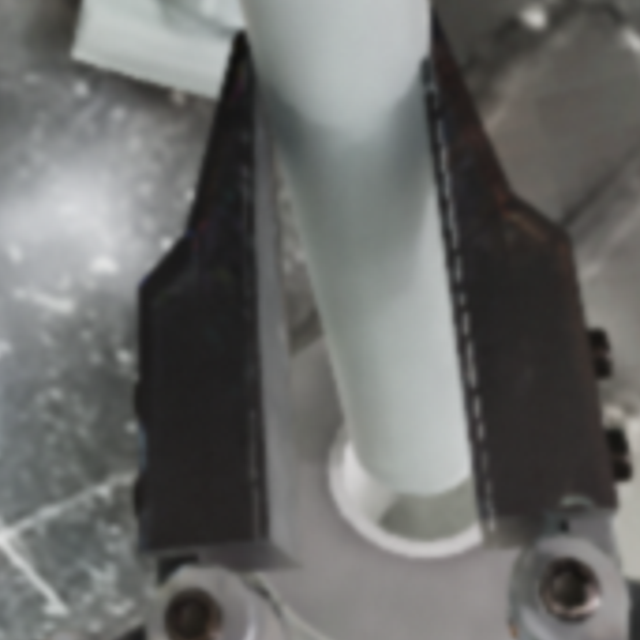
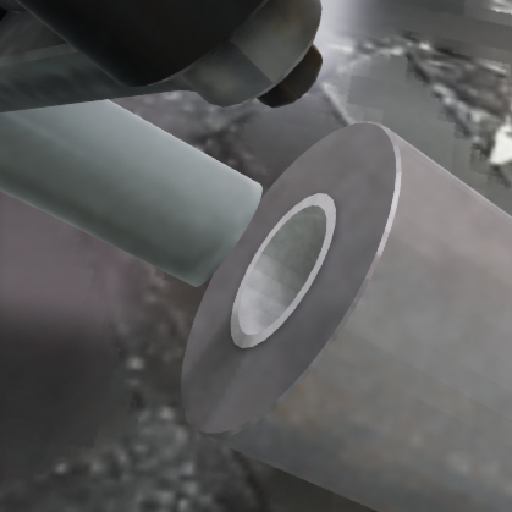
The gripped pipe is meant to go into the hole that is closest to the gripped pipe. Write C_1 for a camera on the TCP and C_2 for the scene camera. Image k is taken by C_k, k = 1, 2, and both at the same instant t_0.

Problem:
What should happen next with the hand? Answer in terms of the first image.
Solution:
Swing the gripped pipe's rear end 4.7° to the near side, pivoting on its leading end. Then push it straight in.
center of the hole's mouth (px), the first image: [421, 467]
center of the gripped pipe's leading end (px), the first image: [415, 440]
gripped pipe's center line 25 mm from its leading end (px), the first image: [398, 351]
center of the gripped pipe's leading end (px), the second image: [231, 236]
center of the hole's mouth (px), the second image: [281, 268]
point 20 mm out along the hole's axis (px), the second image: [188, 215]
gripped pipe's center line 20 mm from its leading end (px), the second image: [127, 183]
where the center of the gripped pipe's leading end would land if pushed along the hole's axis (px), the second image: [284, 266]
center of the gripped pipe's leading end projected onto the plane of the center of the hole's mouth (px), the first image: [421, 472]
